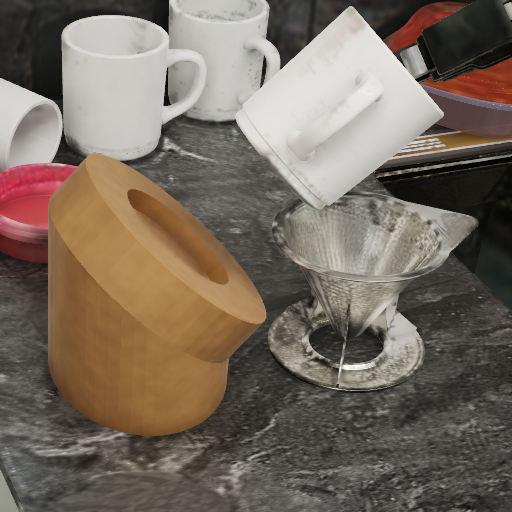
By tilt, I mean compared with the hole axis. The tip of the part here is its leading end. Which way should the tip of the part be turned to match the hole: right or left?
Right
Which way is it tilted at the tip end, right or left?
left
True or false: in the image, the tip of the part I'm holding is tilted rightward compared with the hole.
False
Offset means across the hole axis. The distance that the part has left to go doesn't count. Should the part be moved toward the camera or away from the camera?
away from the camera
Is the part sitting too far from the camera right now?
No
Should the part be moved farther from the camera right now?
Yes
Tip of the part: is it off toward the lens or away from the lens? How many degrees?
Toward the lens, 2°
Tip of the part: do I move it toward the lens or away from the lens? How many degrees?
Away from the lens, 2°
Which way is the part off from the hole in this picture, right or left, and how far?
Right, 12.1 mm
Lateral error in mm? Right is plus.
12.1 mm
